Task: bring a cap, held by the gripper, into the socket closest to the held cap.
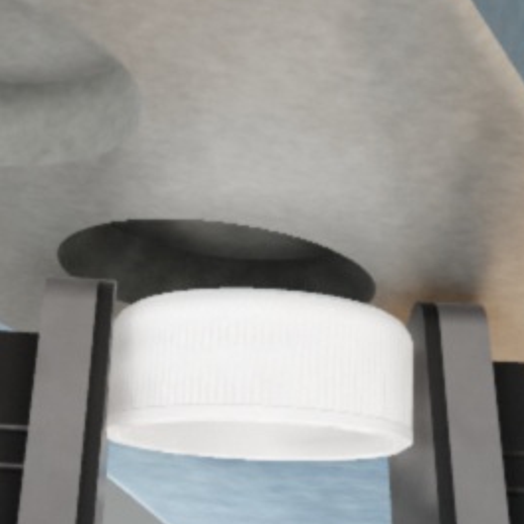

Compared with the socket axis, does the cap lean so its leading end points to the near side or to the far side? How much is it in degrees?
Near side, 4.1 deg
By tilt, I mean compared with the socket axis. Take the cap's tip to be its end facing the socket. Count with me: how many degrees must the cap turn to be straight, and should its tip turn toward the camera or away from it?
4.1 degrees, away from the camera.
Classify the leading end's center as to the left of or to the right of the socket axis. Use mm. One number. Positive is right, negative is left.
+5.2
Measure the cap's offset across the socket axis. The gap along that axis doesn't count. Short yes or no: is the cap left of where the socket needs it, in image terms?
No
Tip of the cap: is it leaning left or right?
Left.
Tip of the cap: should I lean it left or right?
Right.
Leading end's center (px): (263, 318)
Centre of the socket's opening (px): (217, 277)
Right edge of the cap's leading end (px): (407, 325)
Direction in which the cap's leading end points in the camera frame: [0.03, -0.99, 0.17]
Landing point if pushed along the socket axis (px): (266, 288)
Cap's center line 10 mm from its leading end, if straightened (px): (253, 410)
